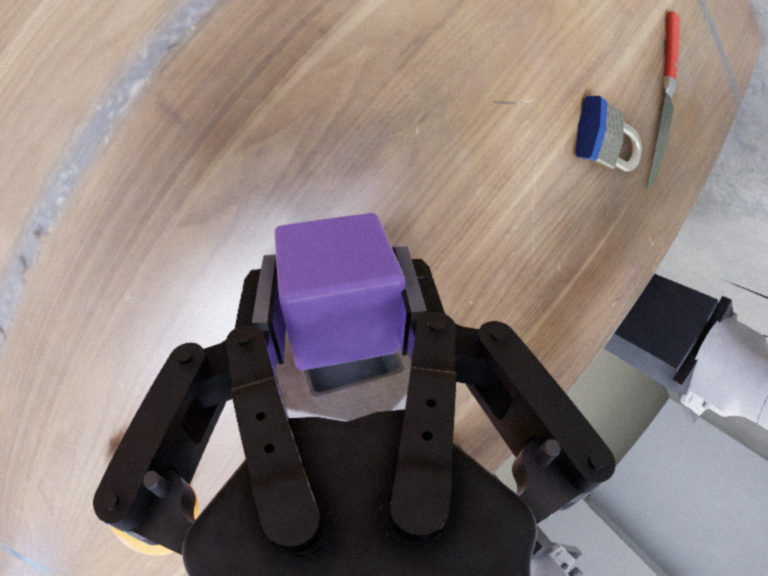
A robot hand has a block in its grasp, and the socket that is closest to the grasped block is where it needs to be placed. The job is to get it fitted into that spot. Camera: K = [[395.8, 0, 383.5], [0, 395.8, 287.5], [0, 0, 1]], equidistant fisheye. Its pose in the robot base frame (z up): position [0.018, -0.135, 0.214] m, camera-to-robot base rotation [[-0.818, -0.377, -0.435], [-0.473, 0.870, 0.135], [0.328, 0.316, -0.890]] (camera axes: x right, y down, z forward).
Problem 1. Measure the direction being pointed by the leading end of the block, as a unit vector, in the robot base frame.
[-0.55, 0.73, -0.41]
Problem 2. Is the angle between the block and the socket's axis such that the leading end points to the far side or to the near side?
near side
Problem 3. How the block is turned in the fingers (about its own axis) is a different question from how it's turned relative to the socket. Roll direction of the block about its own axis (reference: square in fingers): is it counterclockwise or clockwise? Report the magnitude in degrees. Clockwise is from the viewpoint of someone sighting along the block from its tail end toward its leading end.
counterclockwise, 7°
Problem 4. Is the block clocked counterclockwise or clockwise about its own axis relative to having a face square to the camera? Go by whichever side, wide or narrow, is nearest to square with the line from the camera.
counterclockwise
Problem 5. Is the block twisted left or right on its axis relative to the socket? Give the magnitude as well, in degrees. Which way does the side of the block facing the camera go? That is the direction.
left, 6°
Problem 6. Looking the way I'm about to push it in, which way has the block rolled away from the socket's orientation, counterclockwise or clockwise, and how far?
Clockwise, 6°.
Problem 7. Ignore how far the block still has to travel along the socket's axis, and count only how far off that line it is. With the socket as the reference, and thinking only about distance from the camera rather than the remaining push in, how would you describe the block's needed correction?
Further from the camera
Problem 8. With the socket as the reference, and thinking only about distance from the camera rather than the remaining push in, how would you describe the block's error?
Closer to the camera than the target
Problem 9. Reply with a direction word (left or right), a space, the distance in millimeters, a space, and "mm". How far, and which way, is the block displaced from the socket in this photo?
left 2 mm
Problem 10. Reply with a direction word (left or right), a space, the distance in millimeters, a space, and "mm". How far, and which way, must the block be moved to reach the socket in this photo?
right 2 mm
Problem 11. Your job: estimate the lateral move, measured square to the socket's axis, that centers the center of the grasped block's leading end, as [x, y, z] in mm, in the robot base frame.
[-0.8, -5.1, -6.9]
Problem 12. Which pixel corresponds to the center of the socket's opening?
[345, 345]
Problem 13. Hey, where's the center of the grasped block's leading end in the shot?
[339, 325]
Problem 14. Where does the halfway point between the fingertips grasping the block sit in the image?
[337, 276]
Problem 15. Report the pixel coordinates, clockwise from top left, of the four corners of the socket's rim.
[294, 323], [371, 304], [400, 369], [314, 393]
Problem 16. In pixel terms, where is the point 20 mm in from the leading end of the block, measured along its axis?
[337, 291]
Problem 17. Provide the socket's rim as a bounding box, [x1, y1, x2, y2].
[294, 304, 400, 393]
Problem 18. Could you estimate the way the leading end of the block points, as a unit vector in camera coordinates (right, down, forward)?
[-0.03, 0.71, 0.70]
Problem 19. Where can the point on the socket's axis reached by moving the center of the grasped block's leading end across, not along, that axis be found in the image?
[343, 309]
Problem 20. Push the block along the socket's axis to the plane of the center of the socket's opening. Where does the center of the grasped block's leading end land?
[342, 360]
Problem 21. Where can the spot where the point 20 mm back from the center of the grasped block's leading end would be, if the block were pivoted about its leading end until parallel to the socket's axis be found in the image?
[337, 293]
